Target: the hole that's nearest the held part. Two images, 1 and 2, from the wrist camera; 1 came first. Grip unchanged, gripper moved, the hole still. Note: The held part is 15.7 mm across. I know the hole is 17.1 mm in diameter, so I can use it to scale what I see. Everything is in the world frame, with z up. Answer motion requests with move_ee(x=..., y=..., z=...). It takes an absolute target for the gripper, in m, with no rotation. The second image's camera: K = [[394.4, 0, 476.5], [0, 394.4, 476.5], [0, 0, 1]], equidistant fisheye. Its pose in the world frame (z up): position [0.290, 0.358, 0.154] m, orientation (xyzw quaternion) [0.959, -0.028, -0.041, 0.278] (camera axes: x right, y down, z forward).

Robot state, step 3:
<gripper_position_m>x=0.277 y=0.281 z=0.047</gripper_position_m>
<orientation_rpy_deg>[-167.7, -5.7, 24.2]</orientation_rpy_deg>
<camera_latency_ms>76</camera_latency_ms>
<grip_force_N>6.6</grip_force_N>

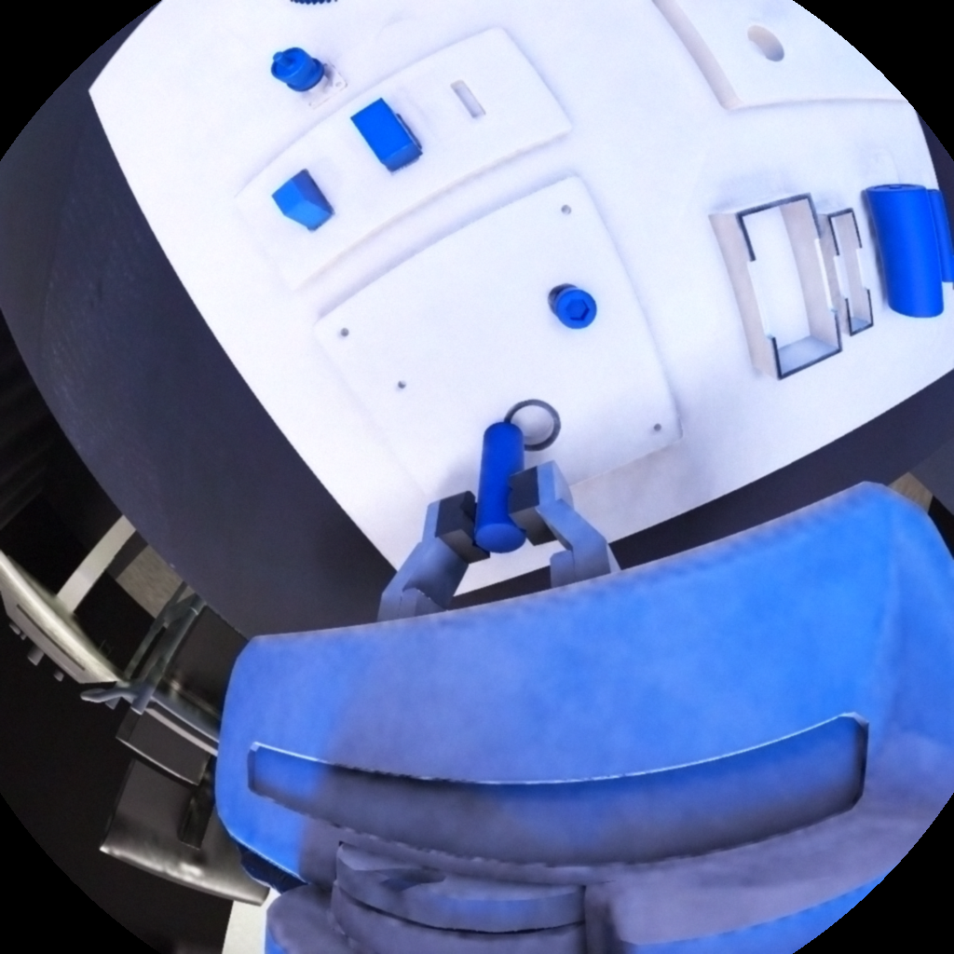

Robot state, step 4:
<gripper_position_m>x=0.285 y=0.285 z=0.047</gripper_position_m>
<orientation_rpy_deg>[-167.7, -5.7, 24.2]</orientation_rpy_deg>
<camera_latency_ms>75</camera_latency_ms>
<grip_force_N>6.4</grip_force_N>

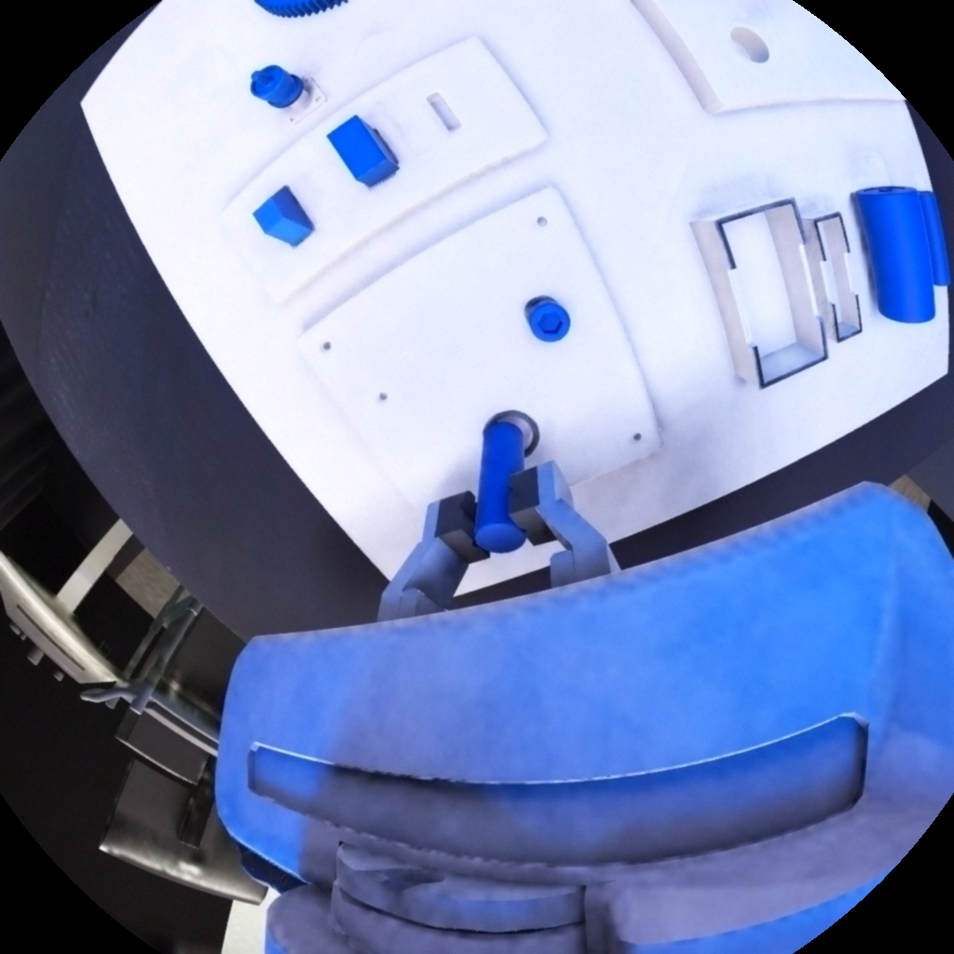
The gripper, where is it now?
x=0.285 y=0.285 z=0.047
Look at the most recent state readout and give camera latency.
75 ms
